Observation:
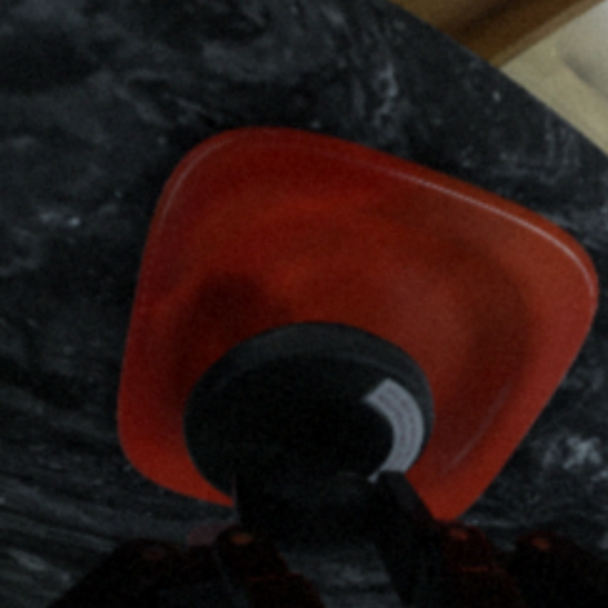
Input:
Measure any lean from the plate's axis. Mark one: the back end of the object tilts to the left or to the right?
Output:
right

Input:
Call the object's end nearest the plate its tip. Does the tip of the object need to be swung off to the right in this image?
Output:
Yes.

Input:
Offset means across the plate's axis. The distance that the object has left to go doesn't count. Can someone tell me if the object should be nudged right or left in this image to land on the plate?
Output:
It should be nudged right.

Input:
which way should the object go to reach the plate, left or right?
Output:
right

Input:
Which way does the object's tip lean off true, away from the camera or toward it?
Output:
Toward

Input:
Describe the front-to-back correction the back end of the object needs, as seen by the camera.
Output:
Leaning toward the camera

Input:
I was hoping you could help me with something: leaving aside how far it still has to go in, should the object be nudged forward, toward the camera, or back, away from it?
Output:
back

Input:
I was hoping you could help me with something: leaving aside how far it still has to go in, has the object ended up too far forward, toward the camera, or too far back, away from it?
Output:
forward
